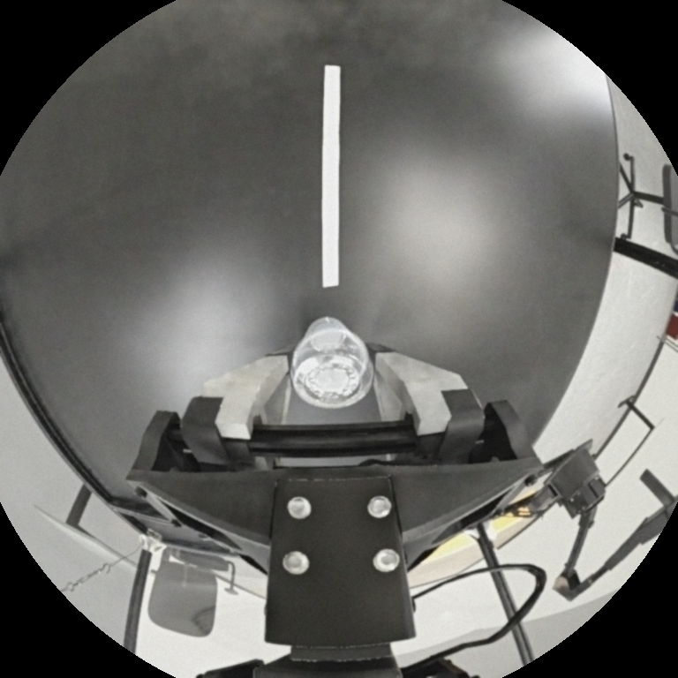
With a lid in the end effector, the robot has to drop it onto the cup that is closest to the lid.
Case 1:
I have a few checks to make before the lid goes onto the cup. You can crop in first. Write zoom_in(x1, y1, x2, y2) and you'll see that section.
zoom_in(290, 300, 420, 430)
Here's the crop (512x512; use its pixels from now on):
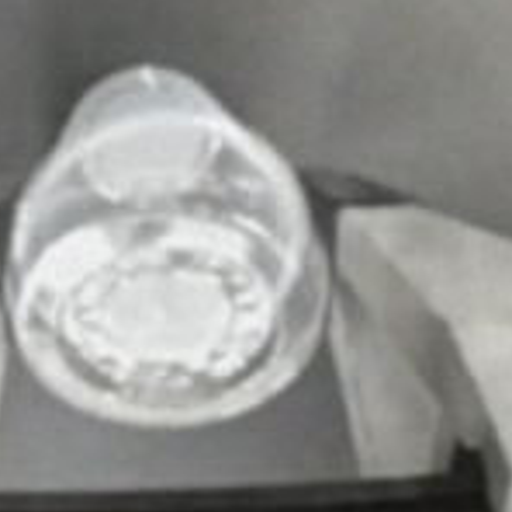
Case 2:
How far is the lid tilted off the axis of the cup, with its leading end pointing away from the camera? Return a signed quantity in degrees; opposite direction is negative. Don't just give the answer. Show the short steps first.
Leading end at x=167, y=293
10 mm back along its center line: x=168, y=343
If it were straight, that would be at x=173, y=336
The difference has a component of 7.5 px farther from the camera
At about 5.74 px/mm, that's 7.5 / 5.74 = 1.3 mm
Its back end leans asin(1.3 / 10) = 7° that way, so its leading end points closer to the camera
So: -7
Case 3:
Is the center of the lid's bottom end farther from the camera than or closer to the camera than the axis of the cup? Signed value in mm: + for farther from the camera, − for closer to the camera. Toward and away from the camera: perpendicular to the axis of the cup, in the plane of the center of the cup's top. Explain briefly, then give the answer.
Leading end at x=167, y=293, cup at x=162, y=248
Gap along the axis ≈ 4.5 mm
Pushed straight on, it lands at x=164, y=275
Its miss has a component of 27.3 px farther from the camera
Scale that way ≈ 5.67 px/mm
Offset = 27.3 / 5.67 = 4.8 mm
So: 4.8
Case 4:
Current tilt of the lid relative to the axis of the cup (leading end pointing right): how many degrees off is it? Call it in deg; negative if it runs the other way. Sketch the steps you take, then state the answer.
Leading end at x=167, y=293
10 mm back along its center line: x=168, y=343
If it were straight, that would be at x=173, y=336
The difference has a component of 6.1 px left
At about 7.32 px/mm, that's 6.1 / 7.32 = 0.8 mm
Its back end leans asin(0.8 / 10) = 5° that way, so its leading end points right
So: 5
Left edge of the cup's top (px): x=13, y=270
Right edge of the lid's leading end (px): x=330, y=277
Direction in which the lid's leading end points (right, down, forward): [-0.04, -0.58, 0.81]
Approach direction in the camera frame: [-0.11, -0.46, 0.88]
